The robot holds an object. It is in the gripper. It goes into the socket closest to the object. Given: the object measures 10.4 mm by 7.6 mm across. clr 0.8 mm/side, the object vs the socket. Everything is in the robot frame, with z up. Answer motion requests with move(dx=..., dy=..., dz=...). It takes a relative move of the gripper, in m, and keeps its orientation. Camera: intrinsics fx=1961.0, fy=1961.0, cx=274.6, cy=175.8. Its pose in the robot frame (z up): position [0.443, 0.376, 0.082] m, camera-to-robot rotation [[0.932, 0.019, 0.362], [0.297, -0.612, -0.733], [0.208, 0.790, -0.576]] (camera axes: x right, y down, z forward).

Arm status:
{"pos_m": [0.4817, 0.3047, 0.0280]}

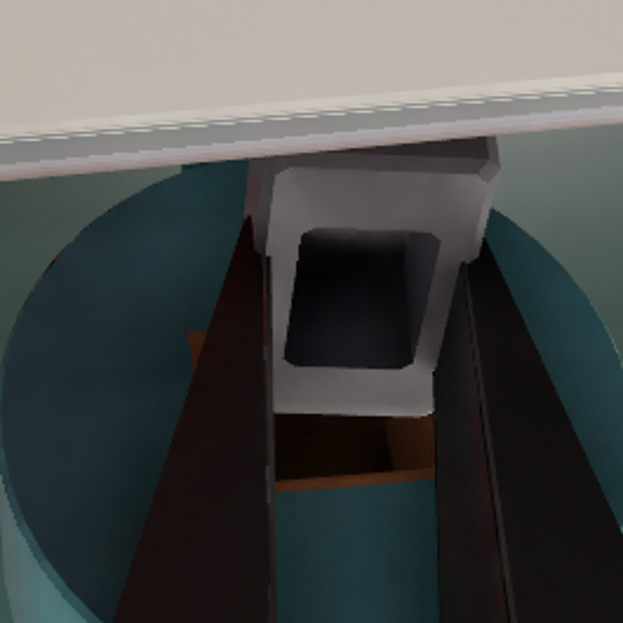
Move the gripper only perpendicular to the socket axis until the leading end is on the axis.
move(dx=0.0005, dy=0.0001, dz=-0.0018)

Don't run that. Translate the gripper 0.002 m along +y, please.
move(dx=0.0000, dy=0.0020, dz=0.0000)
